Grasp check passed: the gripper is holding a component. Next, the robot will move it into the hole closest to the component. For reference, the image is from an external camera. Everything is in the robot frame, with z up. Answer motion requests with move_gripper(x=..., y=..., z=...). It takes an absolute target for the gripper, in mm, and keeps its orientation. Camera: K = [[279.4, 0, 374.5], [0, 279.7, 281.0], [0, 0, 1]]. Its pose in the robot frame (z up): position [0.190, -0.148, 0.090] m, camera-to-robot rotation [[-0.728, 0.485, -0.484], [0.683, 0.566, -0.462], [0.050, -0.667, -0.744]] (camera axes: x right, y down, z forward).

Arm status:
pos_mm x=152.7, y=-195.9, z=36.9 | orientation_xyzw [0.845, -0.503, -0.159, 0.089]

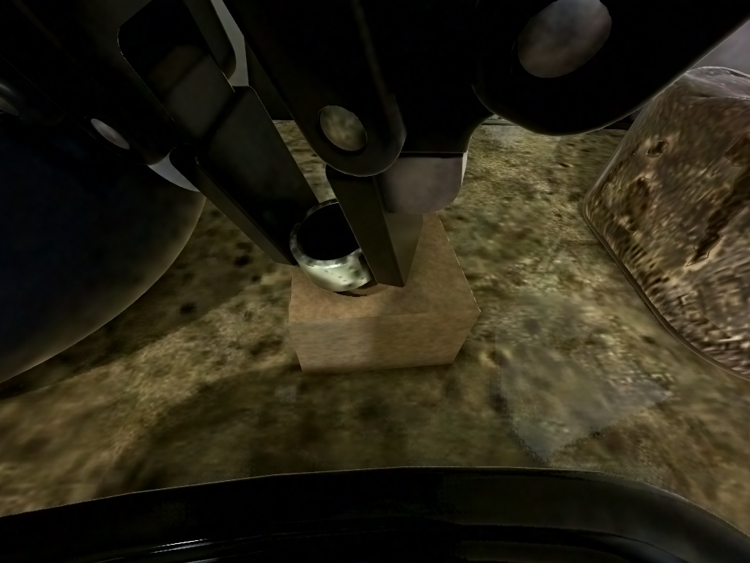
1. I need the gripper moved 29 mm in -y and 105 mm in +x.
move_gripper(x=257.7, y=-224.9, z=36.9)

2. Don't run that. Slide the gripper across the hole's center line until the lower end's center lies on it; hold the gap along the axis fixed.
move_gripper(x=149.5, y=-194.8, z=36.9)
